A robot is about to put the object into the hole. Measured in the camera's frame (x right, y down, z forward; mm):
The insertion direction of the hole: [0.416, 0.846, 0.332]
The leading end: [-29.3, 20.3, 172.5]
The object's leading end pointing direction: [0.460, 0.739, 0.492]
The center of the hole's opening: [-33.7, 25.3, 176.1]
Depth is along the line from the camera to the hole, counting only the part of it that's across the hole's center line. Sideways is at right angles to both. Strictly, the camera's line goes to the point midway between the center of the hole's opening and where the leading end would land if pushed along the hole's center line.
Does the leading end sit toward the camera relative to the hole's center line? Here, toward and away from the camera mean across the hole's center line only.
yes

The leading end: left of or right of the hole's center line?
right

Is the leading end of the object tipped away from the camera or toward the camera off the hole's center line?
away

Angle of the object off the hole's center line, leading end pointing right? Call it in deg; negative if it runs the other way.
7
